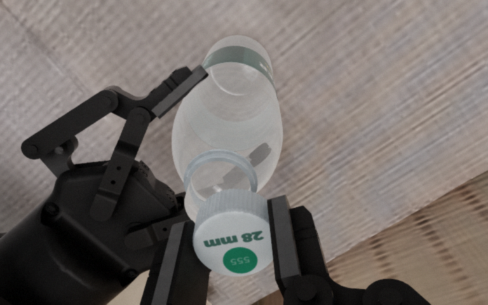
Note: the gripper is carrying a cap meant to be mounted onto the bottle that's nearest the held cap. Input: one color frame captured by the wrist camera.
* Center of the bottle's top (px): (217, 205)
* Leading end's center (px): (236, 222)
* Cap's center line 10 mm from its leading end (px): (235, 239)
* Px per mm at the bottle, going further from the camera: 2.1
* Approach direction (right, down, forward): [0.03, -0.44, 0.90]
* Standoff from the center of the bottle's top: 5.6 mm
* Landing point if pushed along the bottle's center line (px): (237, 213)
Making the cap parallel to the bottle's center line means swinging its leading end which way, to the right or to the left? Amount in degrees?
Right, 1 degree
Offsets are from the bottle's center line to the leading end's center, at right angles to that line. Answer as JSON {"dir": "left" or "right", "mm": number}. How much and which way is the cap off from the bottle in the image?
{"dir": "right", "mm": 8.3}
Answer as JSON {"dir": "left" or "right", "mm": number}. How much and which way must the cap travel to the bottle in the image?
{"dir": "left", "mm": 8.3}
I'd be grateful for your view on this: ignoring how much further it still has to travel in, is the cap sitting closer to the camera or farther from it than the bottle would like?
farther
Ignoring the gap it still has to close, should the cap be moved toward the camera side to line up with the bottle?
Yes
